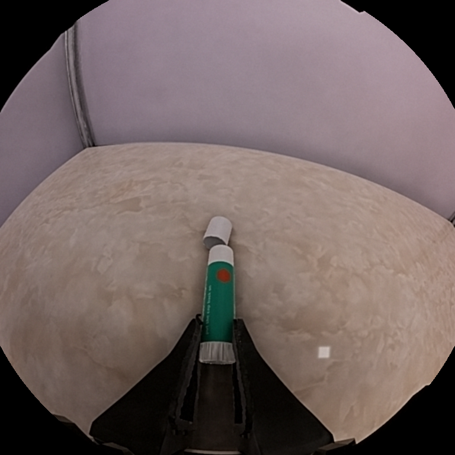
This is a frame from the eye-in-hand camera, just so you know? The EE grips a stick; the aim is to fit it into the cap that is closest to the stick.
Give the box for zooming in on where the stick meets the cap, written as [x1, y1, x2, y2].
[140, 190, 290, 340]
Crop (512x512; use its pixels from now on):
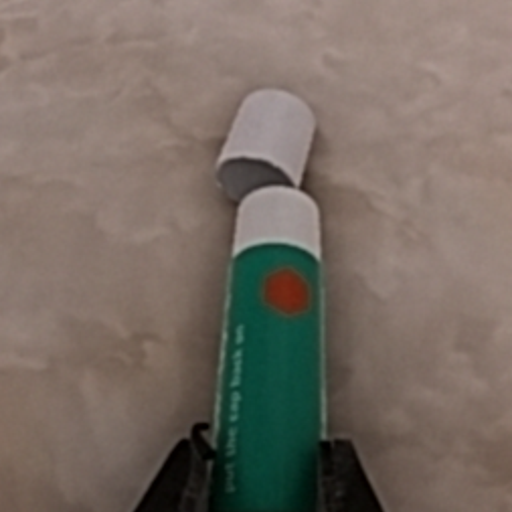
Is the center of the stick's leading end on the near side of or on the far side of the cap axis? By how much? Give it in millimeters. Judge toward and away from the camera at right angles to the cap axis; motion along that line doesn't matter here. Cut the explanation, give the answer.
Far side, 0.6 mm
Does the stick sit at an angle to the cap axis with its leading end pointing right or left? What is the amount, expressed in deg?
Left, 10 deg
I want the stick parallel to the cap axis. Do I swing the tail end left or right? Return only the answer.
Left
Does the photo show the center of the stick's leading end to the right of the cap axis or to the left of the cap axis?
Right
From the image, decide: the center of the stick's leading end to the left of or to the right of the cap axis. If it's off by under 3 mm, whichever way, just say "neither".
Right
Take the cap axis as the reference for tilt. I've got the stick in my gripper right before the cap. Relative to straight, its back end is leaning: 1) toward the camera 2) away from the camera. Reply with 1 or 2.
1
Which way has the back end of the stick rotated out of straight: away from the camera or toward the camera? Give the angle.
Toward the camera, 9°
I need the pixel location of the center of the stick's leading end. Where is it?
(278, 213)
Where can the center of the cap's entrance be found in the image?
(255, 183)
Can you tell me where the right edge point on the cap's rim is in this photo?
(293, 196)
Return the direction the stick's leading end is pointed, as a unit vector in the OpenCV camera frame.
[0.01, -0.64, 0.77]
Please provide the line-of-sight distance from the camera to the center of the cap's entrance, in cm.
13.7 cm
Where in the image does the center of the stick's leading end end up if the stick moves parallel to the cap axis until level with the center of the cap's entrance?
(284, 194)
